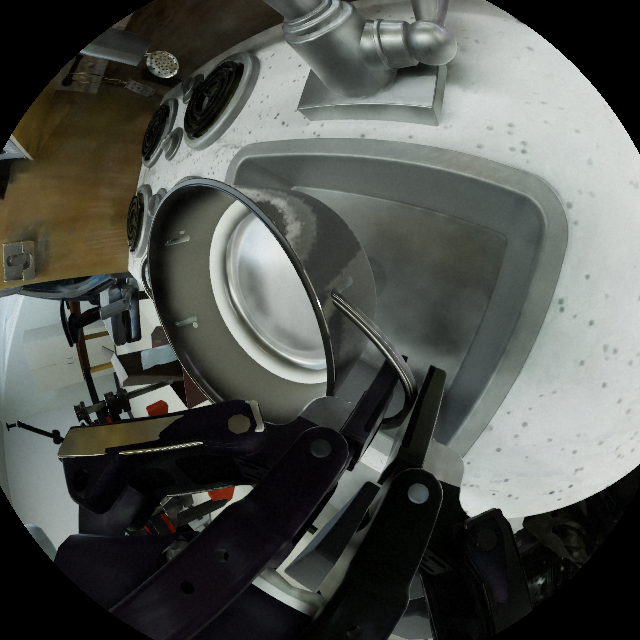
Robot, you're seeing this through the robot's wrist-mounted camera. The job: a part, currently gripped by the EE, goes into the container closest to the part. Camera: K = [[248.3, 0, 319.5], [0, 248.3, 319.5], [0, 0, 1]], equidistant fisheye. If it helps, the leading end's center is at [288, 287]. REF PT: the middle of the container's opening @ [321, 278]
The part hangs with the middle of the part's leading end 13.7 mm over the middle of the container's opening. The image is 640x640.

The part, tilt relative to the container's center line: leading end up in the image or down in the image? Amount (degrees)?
Up, 14 degrees
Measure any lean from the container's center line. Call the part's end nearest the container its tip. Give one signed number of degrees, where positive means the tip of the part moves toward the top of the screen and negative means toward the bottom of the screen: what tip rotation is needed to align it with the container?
-14
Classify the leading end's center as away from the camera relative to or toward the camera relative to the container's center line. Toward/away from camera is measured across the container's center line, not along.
Away
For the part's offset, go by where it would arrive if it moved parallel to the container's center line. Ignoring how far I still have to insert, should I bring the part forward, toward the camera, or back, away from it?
I should bring it forward.
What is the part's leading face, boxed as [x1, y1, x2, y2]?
[233, 201, 368, 360]
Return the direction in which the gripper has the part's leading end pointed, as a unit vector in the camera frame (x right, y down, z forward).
[0.52, -0.40, 0.75]
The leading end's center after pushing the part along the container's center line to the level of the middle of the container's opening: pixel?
[301, 286]
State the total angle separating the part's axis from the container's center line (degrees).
14 degrees
